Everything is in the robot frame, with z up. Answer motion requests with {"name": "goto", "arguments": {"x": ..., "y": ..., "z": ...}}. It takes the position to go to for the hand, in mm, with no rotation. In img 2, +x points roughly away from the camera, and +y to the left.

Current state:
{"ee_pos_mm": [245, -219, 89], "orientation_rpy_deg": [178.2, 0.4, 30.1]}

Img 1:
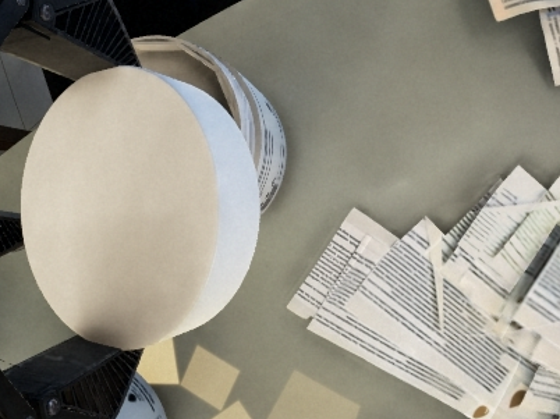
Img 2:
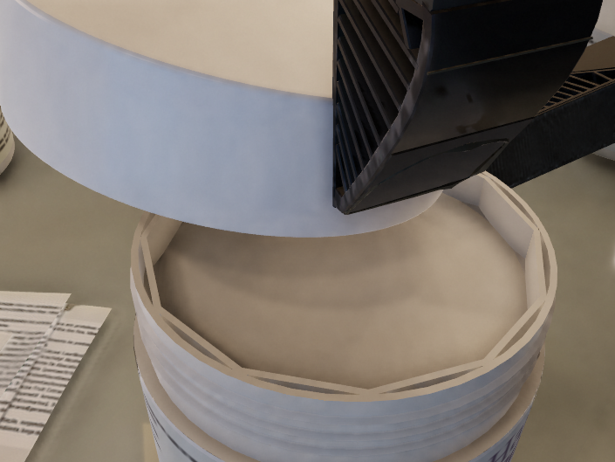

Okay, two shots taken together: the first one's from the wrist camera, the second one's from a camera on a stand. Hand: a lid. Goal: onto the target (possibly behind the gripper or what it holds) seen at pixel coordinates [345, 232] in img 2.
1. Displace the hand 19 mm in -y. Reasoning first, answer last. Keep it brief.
Now at [245, -219, 89]
Move by [0, -19, 0]
x: 245 + 0 = 245
y: -219 - 19 = -238
z: 89 + 0 = 89
So: {"name": "goto", "arguments": {"x": 245, "y": -238, "z": 89}}
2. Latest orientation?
[178.2, 0.4, 30.1]
